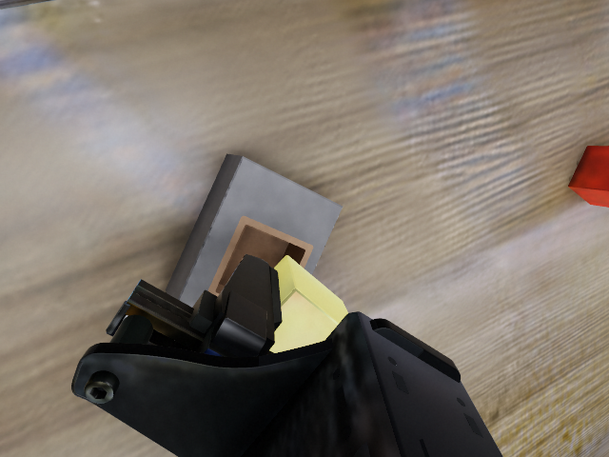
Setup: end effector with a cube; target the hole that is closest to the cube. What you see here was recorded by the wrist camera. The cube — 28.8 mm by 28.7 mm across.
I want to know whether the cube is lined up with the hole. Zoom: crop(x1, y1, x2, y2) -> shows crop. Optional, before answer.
crop(170, 160, 390, 380)
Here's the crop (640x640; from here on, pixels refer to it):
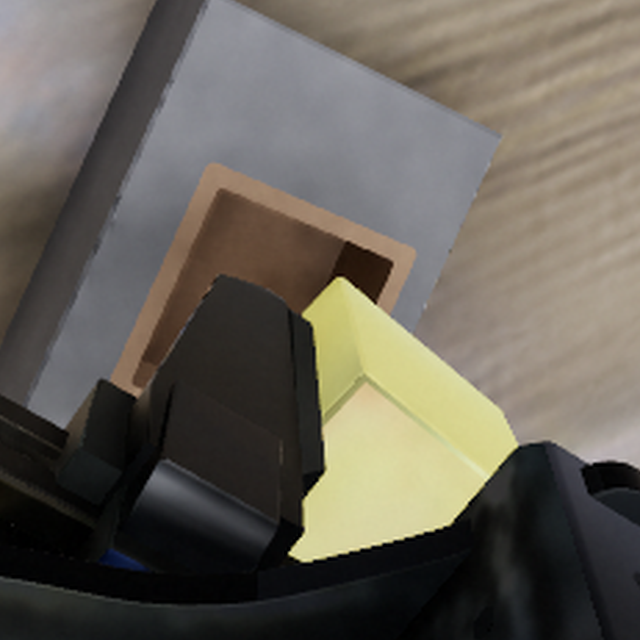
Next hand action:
Tilt the cube's rear end 17 degrees to the right and 3 degrees toward the top of the picture, pivoting on its leading end. Roll it 15 degrees anticlockwise, as seen from its rear end. Shift the cube 0.9 mm to the left and 6.1 mm toward the top of the picture. Then push it straight in.
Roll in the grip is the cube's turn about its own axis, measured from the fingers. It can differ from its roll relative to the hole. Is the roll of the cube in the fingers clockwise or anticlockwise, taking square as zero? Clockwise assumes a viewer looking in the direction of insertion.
Clockwise
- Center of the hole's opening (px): (267, 320)
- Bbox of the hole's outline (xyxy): [129, 186, 395, 446]
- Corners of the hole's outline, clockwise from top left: (218, 186), (395, 261), (312, 446), (129, 384)
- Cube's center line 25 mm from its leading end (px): (366, 524)
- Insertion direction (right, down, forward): [-0.41, -0.19, 0.89]
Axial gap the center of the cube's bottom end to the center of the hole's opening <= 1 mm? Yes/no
No
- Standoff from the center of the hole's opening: 27.4 mm
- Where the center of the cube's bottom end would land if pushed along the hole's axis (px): (274, 360)
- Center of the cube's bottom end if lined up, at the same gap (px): (338, 380)
